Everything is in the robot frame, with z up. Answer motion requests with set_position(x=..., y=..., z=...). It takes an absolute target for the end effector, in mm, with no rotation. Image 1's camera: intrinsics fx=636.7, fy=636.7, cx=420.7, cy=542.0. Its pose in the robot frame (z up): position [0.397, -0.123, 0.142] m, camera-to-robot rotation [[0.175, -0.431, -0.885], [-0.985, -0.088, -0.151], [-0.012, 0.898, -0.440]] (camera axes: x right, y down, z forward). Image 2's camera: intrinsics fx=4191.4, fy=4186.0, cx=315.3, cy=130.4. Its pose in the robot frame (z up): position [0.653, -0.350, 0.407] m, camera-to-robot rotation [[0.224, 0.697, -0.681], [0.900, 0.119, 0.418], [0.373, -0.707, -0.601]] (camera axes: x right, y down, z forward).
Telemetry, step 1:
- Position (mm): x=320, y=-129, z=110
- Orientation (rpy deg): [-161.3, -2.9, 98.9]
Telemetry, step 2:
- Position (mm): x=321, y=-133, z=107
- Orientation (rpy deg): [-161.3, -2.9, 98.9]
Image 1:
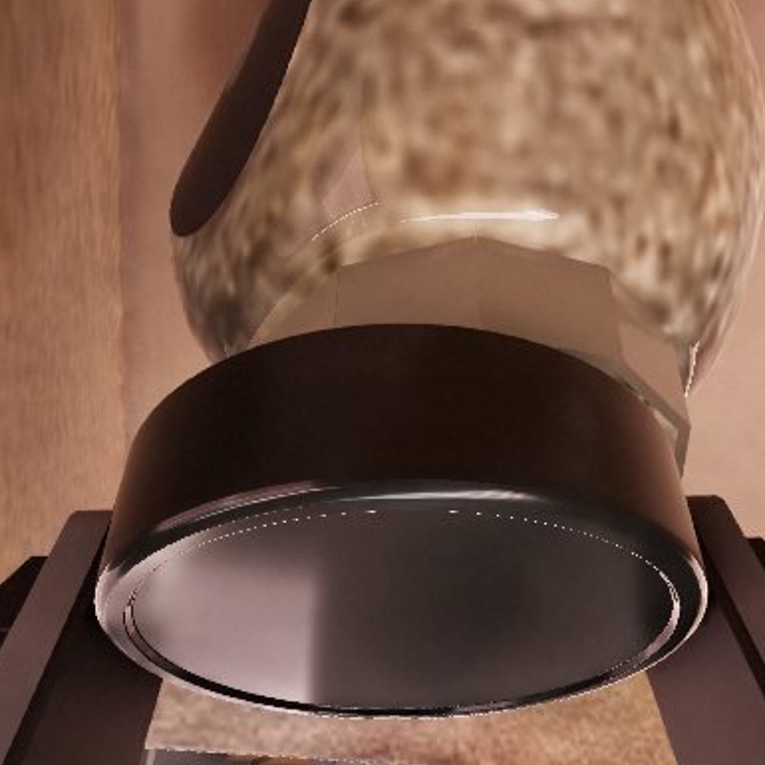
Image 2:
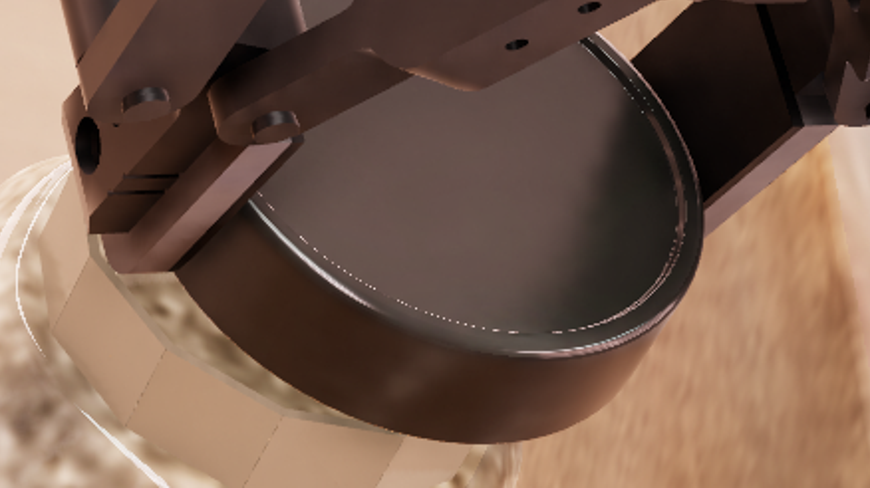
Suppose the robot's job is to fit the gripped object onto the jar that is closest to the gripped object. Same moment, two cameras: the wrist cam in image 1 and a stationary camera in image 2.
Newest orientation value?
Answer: [-161.3, -2.9, 98.9]
